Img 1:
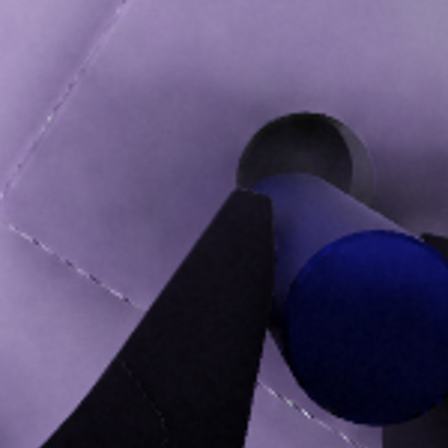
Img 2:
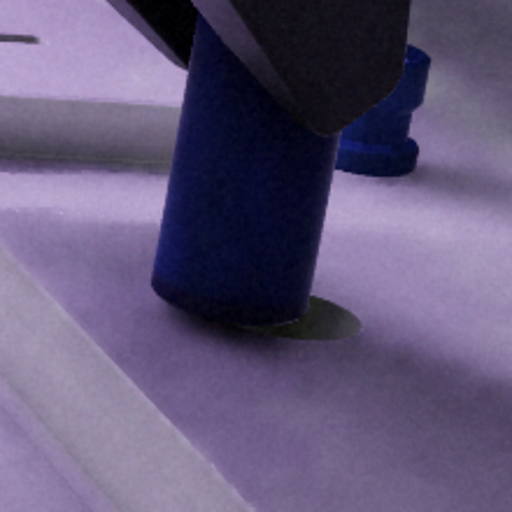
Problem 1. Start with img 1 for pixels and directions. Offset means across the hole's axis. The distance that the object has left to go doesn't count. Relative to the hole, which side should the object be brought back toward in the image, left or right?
Right

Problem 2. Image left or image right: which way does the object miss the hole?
Image left

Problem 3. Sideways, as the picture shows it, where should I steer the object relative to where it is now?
Further right

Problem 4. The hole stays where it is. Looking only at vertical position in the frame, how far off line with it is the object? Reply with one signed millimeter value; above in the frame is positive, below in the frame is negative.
-6.7 mm

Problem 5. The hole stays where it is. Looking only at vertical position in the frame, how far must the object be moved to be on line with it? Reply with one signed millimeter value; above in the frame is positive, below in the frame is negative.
+6.7 mm

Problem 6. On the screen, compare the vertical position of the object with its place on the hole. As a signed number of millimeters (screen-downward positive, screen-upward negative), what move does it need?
-6.7 mm
